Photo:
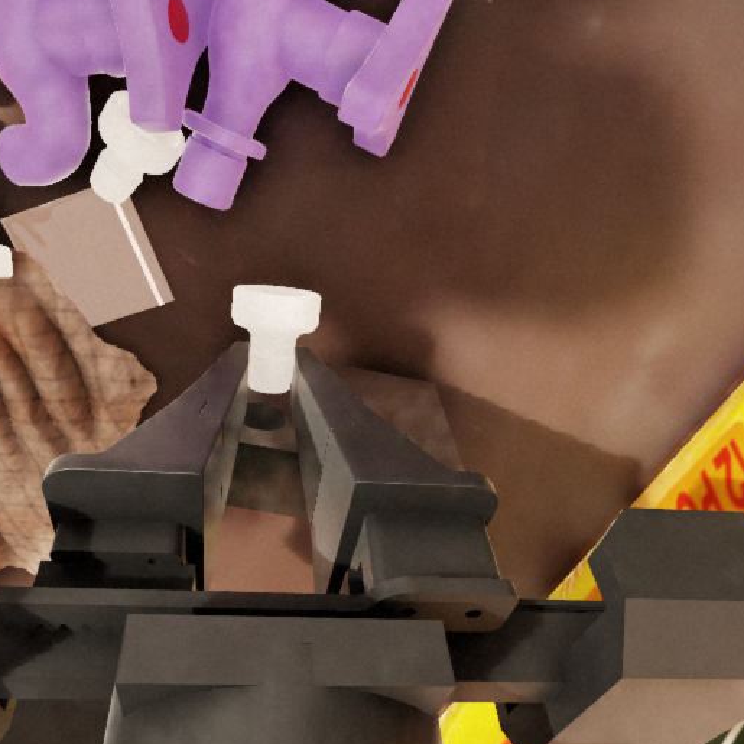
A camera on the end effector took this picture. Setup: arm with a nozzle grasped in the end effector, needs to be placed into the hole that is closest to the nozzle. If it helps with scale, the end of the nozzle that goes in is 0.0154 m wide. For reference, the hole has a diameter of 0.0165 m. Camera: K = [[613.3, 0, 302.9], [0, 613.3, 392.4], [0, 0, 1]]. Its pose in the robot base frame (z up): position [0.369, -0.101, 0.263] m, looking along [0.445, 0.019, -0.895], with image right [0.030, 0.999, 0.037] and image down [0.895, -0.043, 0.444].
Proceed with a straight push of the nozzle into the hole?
No. Swing the nozzle's back end 5° to the right and 10° nearer to the camera, pivoting on its leading end. Shift the nozzle 0.001 m to the left. Then guide it straight in.

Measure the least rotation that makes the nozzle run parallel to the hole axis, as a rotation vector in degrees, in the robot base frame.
[2, 10, -4]

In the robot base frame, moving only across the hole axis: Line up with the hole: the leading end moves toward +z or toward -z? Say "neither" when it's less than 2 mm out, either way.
neither

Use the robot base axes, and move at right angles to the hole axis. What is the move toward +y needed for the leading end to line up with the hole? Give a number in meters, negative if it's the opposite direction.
-0.001

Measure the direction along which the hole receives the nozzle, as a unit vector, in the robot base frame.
[0.98, -0.21, 0.00]

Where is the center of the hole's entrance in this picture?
(260, 415)

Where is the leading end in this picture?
(268, 388)

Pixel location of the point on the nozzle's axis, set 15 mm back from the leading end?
(273, 337)

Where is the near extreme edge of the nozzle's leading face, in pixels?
(267, 393)

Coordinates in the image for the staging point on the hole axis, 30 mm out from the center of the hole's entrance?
(277, 321)

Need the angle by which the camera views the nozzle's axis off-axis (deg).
74

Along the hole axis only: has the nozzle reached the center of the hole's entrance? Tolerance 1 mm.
no

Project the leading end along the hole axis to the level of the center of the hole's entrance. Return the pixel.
(263, 416)

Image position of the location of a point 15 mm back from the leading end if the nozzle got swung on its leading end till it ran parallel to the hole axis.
(277, 340)

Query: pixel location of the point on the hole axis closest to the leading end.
(265, 387)
